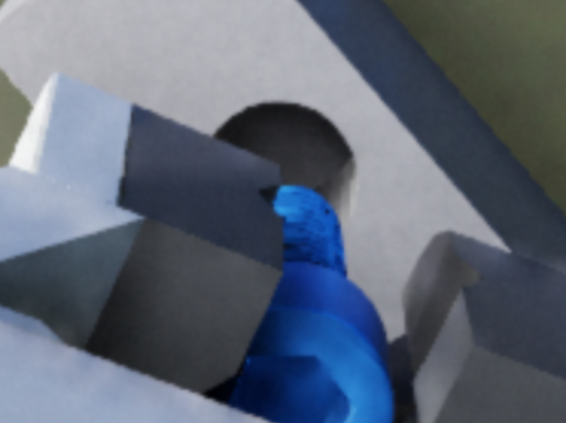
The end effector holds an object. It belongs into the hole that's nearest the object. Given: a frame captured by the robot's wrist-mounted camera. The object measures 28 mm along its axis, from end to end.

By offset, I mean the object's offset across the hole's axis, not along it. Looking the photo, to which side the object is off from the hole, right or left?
Right
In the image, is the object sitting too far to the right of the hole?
Yes
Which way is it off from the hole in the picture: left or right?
Right
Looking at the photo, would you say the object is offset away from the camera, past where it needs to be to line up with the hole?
No
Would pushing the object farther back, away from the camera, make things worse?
No
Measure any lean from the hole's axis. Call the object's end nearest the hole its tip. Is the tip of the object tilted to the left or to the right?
The tip is tilted to the left.
